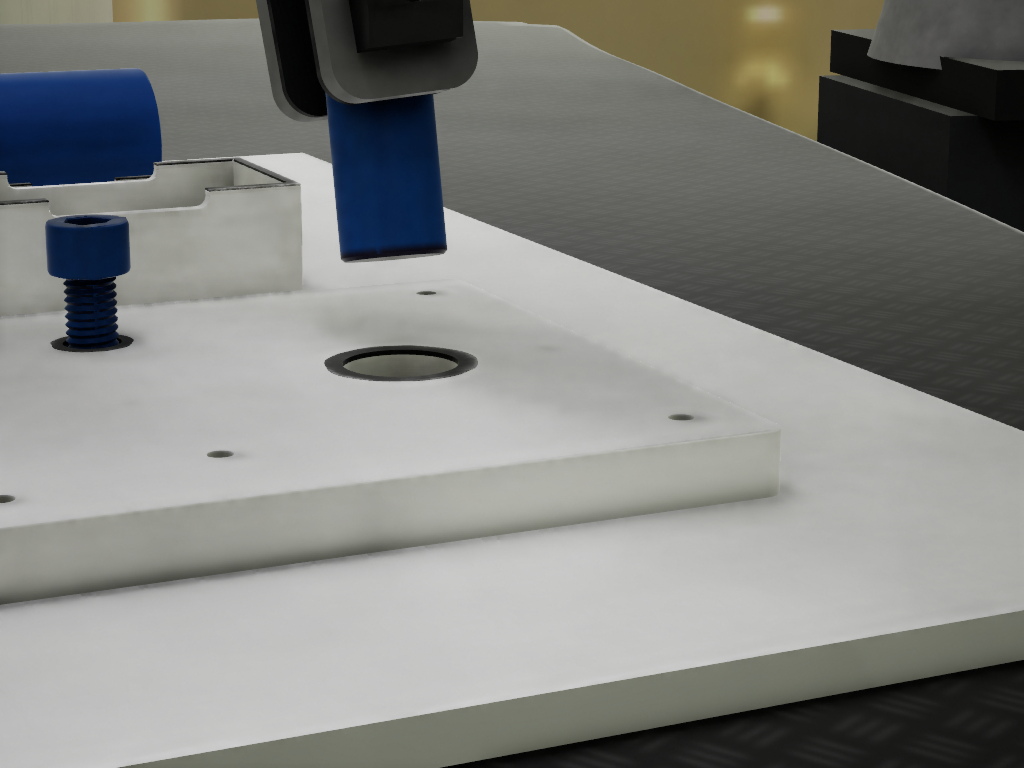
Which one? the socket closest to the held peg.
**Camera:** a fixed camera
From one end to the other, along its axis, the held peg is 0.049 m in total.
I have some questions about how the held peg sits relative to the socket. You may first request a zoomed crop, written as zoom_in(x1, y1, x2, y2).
zoom_in(250, 40, 620, 410)
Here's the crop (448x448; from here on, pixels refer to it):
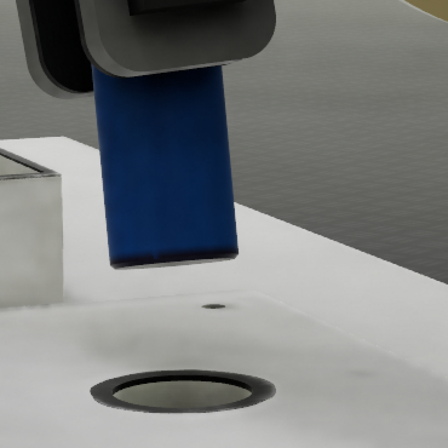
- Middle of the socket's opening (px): (182, 391)
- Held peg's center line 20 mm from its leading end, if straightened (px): (172, 98)
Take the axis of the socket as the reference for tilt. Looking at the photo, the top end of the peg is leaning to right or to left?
left
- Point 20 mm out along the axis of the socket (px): (180, 228)
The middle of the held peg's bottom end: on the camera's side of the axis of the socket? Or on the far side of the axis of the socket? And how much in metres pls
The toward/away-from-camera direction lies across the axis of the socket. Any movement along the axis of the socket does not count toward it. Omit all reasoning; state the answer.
Far side, 0.0019 m
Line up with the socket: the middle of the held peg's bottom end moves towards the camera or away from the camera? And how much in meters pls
Towards, 0.0019 m
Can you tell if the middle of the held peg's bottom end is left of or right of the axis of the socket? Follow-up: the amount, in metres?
Left, 0.0007 m
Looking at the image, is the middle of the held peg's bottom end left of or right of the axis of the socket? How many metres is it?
Left, 0.0007 m
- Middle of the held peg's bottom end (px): (174, 264)
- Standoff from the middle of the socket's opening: 0.0153 m
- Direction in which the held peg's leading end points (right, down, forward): [0.09, 1.00, 0.03]
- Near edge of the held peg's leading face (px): (173, 261)
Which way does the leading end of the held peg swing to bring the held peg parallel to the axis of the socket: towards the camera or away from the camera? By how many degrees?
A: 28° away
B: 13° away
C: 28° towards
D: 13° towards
B
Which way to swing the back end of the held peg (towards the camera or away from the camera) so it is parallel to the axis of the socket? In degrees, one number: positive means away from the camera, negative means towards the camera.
-13
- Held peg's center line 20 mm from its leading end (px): (159, 98)
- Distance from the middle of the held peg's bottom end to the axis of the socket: 0.0021 m
